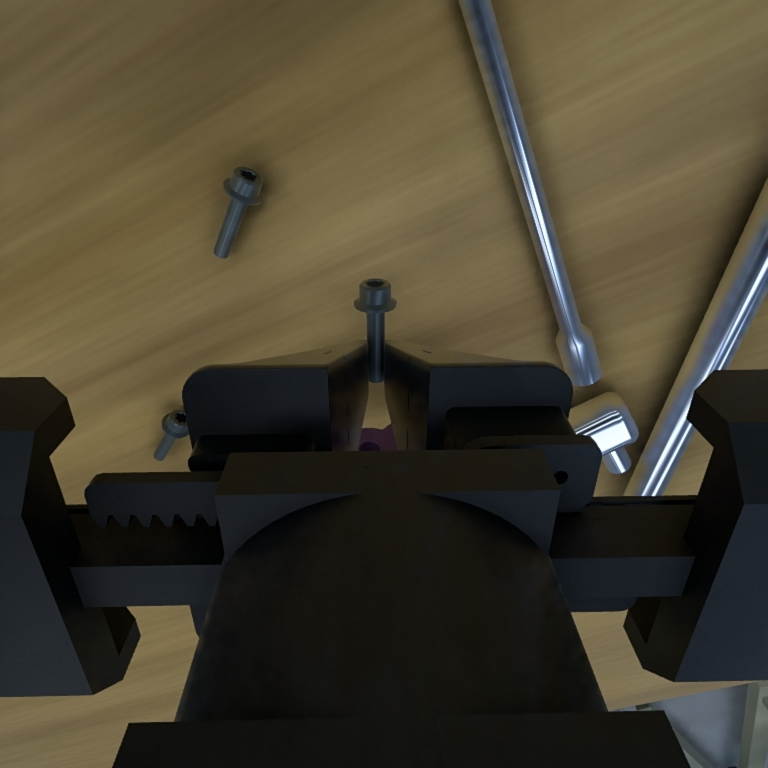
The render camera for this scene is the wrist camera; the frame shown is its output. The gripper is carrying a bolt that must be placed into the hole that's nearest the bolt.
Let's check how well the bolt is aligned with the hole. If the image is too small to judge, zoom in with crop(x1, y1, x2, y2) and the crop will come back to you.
crop(250, 280, 510, 540)
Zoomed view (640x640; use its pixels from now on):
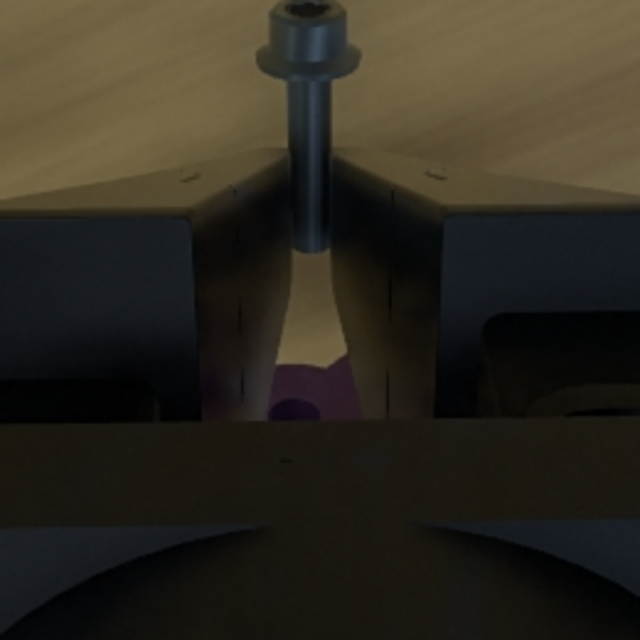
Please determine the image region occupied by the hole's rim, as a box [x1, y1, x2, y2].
[268, 398, 320, 435]
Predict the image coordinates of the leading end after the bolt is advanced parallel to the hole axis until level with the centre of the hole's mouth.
(306, 383)
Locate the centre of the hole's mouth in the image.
(294, 416)
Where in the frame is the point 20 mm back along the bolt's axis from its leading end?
(309, 106)
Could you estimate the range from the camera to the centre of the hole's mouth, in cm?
19.5 cm
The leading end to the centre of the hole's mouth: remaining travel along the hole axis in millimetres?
25 mm
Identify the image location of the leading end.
(311, 243)
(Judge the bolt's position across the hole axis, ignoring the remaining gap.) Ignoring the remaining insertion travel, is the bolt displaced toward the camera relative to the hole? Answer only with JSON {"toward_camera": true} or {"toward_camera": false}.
{"toward_camera": false}
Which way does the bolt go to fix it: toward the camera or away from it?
Toward the camera, 7 mm.
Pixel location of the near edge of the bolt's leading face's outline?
(310, 254)
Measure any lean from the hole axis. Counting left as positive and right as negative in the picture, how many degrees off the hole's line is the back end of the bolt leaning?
2°
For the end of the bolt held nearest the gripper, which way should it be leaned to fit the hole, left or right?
right
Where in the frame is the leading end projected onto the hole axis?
(298, 275)
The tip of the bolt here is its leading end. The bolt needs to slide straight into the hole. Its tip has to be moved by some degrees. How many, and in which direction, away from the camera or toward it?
6 degrees, away from the camera.
